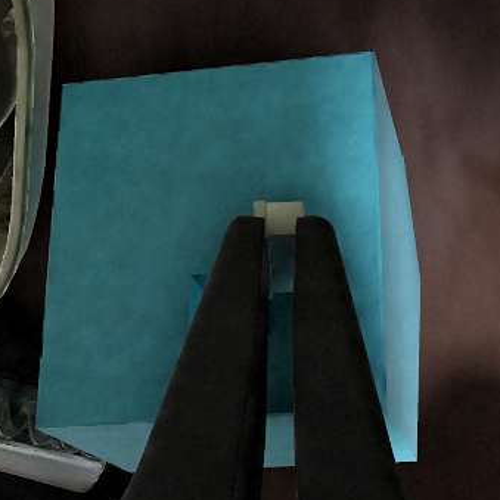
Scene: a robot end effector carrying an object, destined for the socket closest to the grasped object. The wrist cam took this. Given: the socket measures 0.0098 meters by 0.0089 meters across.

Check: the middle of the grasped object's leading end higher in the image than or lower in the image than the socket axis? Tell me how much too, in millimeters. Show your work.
Leading end at (282, 279), socket at (230, 308)
Gap along the axis ≈ 2.4 mm
Pushed straight in, it lands at (287, 286)
Its miss has a component of 18.5 px toward the top of the picture
Scale that way ≈ 8.31 px/mm
Offset = 18.5 / 8.31 = 2.2 mm
So: 2.2 mm higher
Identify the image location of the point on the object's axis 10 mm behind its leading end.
(281, 247)
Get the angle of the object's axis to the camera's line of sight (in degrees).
20
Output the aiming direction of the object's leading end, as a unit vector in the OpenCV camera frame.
[0.00, 0.37, 0.93]
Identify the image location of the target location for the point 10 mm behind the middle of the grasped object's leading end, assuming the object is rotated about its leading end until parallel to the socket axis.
(262, 249)
